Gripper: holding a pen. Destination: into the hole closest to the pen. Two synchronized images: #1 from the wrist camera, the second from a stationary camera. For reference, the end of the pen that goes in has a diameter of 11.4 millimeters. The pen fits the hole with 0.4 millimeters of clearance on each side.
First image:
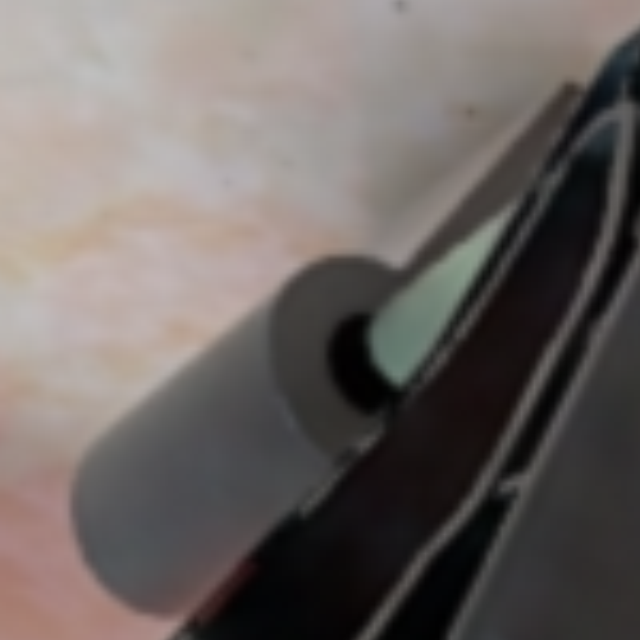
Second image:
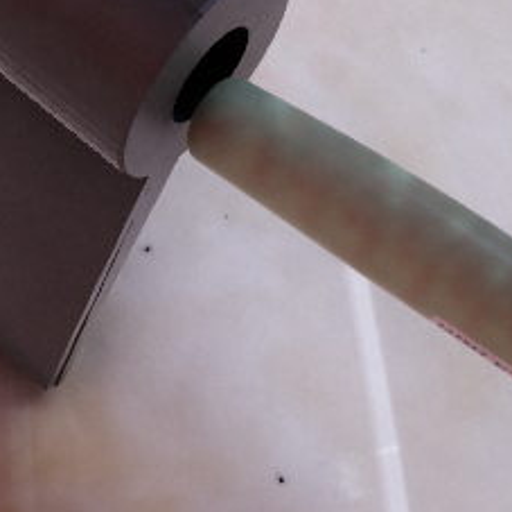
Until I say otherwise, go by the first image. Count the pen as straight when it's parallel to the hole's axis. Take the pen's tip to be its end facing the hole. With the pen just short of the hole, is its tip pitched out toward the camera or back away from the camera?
Back away from the camera

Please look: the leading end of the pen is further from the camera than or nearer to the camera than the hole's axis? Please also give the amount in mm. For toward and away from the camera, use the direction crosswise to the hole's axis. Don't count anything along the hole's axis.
3.4 mm further

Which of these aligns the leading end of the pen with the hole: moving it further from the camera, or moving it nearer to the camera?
Nearer

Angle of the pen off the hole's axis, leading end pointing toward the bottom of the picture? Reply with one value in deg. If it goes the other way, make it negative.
-1

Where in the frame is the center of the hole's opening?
(374,365)

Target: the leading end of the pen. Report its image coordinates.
(402,348)

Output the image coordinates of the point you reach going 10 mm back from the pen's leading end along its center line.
(445,319)

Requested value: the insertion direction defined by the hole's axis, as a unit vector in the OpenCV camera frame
[-0.51, 0.55, 0.66]

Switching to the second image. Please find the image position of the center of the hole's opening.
(211,75)

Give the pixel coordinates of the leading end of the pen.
(207,111)

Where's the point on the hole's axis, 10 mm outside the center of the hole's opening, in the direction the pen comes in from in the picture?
(287,133)

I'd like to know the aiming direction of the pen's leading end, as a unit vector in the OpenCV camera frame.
[-0.80, -0.54, 0.27]

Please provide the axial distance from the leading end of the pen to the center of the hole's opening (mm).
1.7

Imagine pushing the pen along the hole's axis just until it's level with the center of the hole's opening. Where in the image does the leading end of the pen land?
(194,102)

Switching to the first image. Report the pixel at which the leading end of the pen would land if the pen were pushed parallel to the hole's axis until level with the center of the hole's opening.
(394,353)

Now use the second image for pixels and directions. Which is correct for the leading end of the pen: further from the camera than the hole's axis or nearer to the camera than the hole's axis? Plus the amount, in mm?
0.9 mm further
